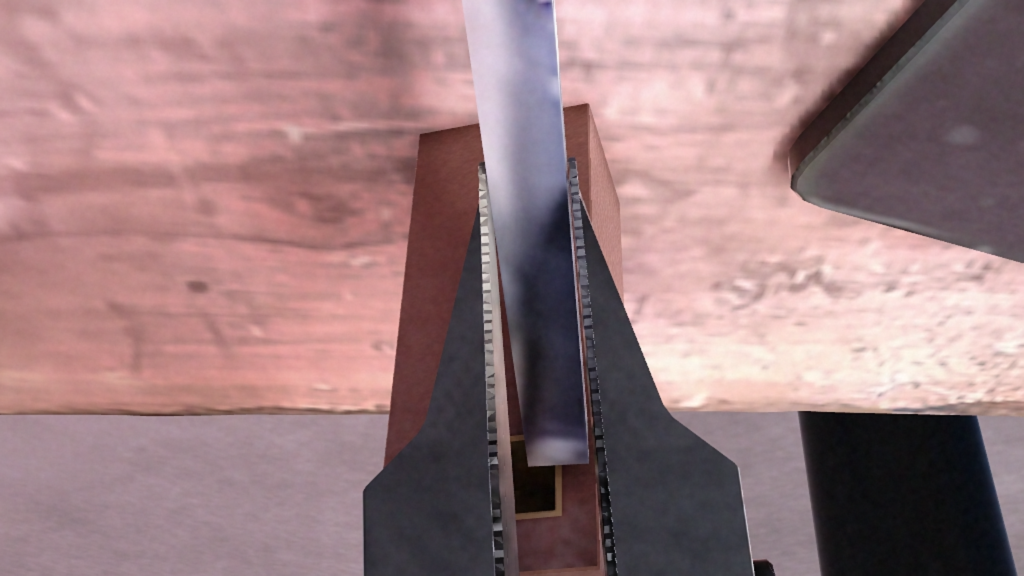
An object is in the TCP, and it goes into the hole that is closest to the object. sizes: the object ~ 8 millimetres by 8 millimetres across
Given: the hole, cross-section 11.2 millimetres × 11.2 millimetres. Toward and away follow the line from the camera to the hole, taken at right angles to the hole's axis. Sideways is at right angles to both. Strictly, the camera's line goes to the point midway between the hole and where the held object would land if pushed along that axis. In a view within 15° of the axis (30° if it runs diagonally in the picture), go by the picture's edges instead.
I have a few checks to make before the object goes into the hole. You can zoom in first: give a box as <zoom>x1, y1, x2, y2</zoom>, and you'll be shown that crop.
<zoom>390, 246, 720, 576</zoom>
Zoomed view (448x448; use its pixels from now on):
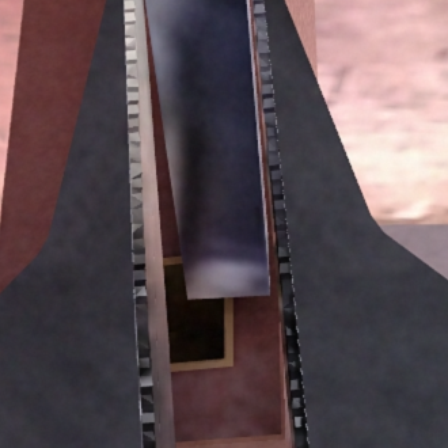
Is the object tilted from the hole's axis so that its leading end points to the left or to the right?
Left
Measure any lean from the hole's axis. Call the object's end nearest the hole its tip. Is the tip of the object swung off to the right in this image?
No.
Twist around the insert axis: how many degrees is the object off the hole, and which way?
3°, counterclockwise
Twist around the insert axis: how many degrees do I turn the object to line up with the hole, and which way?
3°, clockwise
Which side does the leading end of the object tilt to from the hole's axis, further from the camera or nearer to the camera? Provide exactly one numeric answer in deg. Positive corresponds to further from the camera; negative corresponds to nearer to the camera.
-6
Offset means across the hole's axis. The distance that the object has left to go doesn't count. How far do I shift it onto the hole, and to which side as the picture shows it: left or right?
7.3 mm to the left
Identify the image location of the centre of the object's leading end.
(228, 265)
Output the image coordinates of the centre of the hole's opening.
(172, 312)
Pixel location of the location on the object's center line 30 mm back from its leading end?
(203, 38)
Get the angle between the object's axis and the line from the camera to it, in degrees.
40°
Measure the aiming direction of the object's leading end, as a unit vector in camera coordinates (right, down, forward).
[0.10, 0.74, 0.67]
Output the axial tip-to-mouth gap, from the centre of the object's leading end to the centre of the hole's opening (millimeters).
7.7 mm
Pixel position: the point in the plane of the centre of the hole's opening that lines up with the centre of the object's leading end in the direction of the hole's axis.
(246, 299)
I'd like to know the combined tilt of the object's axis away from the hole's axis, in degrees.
15°
